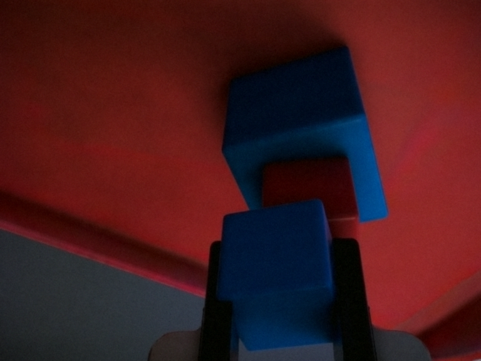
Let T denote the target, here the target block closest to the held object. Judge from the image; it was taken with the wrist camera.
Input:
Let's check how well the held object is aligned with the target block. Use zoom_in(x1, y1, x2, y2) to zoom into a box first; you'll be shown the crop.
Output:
zoom_in(140, 100, 390, 350)
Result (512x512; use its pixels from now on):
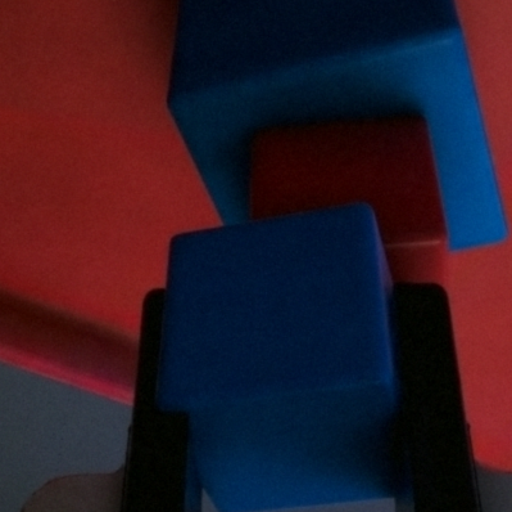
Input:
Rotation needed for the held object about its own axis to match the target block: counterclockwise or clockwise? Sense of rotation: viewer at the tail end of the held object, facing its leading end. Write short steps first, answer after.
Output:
Across its leading end, its midline runs from (197, 294) to (388, 263)
Matched to the target block, that would run from (194, 285) to (390, 272)
So it's rolled about 8° counterclockwise
Answer: Clockwise
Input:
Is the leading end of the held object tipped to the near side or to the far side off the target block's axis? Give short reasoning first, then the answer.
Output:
If it were straight, the held object would be seen about 48° from end-on
It's seen about 50° from end-on
Its tail end leans 50 - 48 = 2° to the far side, so its leading end points to the near side
Answer: Near side
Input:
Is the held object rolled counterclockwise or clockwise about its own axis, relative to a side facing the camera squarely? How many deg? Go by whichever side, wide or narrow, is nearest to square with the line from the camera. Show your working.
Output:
Across its leading end, its midline runs from (197, 294) to (388, 263)
Square to the camera, that would run from (193, 280) to (390, 277)
So it's rolled about 13° counterclockwise
Answer: 13° counterclockwise
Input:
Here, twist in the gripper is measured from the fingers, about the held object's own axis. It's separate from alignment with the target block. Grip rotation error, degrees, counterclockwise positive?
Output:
+13°
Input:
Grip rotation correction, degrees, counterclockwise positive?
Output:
-13°
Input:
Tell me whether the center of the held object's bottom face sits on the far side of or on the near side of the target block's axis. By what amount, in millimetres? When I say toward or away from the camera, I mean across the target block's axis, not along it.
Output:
9.1 mm to the near side
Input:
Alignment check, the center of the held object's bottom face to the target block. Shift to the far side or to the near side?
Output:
Far side
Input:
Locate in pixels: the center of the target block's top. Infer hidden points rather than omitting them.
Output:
(353, 308)
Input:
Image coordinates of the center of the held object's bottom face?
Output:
(290, 279)
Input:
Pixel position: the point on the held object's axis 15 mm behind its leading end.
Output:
(292, 363)
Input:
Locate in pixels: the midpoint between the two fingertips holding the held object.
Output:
(293, 322)
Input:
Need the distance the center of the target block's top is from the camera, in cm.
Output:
16.2 cm
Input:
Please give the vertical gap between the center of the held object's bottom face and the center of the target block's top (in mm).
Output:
1.6
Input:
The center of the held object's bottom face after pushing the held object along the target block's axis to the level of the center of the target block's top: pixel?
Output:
(290, 271)
